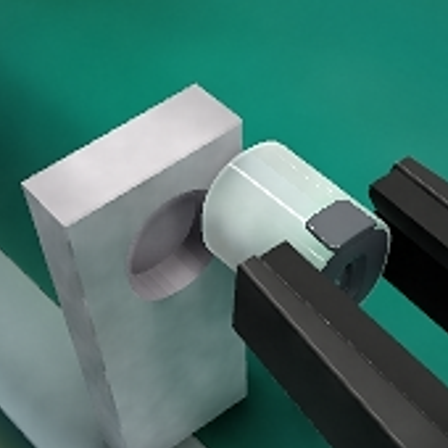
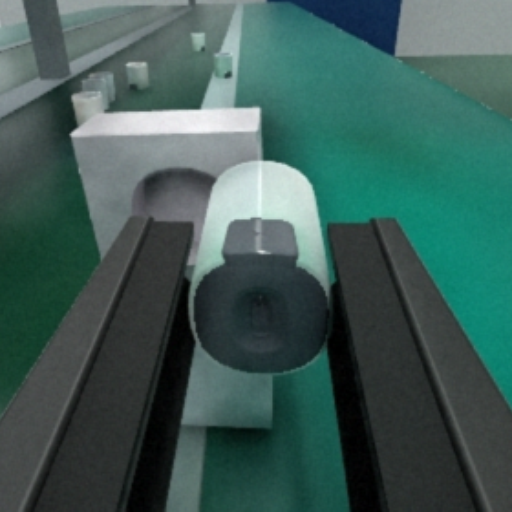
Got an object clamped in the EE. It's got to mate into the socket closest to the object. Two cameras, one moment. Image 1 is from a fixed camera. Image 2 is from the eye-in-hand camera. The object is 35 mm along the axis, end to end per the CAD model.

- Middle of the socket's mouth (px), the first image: (176, 247)
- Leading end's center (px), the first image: (245, 199)
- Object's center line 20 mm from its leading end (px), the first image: (301, 244)
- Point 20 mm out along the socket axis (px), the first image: (228, 296)
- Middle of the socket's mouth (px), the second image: (183, 218)
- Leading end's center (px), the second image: (262, 212)
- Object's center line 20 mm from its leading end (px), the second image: (261, 264)
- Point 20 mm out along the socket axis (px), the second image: (164, 269)
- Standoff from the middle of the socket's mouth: 0.0003 m
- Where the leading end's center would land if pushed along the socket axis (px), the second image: (262, 212)
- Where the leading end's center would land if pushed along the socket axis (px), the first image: (244, 198)

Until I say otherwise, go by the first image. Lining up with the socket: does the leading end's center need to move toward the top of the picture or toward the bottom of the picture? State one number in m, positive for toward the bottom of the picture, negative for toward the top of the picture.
0.0192

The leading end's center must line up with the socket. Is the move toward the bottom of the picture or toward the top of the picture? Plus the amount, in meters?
0.0192 m down

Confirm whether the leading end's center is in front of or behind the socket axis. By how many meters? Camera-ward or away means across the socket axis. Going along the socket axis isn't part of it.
0.0088 m behind

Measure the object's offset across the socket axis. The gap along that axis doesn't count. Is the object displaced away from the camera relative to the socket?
Yes
